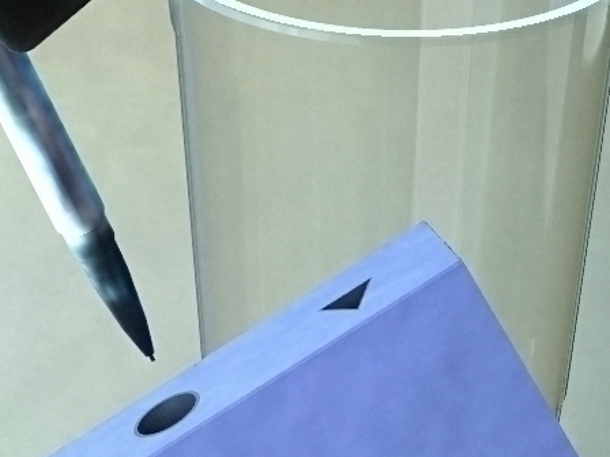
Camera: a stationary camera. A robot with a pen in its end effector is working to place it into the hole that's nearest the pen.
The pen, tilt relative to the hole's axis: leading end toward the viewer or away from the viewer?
Away
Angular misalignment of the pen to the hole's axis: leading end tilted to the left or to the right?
Left
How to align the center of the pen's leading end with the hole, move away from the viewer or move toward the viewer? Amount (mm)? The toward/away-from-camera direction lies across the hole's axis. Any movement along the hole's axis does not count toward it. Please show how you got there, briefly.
Leading end at (153, 360), hole at (166, 414)
Gap along the axis ≈ 10.5 mm
Pushed straight in, it lands at (184, 410)
Its miss has a component of 6.8 px toward the viewer
Scale that way ≈ 2.26 px/mm
Offset = 6.8 / 2.26 = 3.0 mm
Answer: Away, 3.0 mm
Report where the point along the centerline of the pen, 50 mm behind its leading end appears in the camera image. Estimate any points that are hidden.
(32, 122)
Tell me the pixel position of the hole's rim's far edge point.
(160, 403)
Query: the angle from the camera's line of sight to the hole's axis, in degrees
68°
